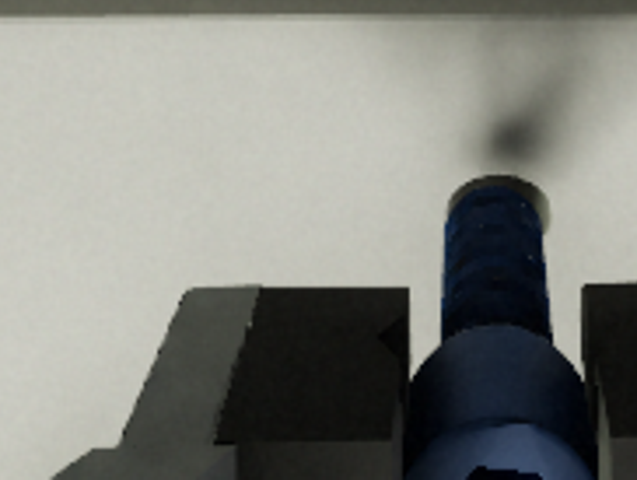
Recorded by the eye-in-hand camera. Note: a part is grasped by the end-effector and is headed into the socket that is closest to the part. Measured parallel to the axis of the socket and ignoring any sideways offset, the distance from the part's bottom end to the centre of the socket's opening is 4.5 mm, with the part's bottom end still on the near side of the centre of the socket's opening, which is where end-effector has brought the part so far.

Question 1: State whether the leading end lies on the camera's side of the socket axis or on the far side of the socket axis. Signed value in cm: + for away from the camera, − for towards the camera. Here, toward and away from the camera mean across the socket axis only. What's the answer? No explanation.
-0.4
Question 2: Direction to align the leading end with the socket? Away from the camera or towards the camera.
away
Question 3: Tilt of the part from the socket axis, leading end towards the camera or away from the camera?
away
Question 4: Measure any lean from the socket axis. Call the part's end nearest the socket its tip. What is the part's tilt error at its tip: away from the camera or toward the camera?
The tip is off by 22.7° away from the camera.
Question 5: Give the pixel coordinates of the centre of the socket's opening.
(499, 216)
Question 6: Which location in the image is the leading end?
(492, 233)
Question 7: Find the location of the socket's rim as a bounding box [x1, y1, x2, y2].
[447, 178, 550, 253]
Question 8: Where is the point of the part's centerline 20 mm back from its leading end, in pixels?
(494, 421)
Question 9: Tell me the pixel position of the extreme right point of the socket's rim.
(551, 216)
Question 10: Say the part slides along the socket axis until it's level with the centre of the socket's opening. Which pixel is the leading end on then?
(492, 182)
